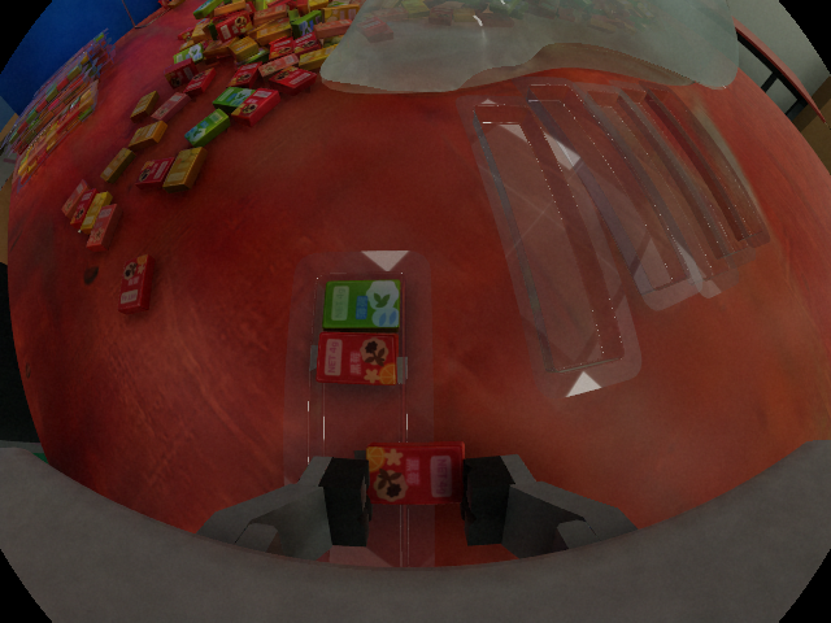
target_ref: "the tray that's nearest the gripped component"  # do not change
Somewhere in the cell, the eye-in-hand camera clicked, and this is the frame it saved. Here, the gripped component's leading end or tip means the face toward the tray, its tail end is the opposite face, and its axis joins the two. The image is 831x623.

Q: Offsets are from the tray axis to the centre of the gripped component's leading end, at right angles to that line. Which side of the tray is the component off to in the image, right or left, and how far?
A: Right, 18 mm
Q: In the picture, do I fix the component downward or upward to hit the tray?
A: Fix it downward in the picture.
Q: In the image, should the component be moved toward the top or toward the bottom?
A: Bottom
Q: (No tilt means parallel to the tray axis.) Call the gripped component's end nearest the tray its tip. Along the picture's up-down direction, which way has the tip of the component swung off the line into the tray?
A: Upward
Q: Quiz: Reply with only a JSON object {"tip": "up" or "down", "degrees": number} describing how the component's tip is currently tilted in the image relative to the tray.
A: {"tip": "up", "degrees": 7}
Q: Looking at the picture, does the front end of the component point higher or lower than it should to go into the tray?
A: higher
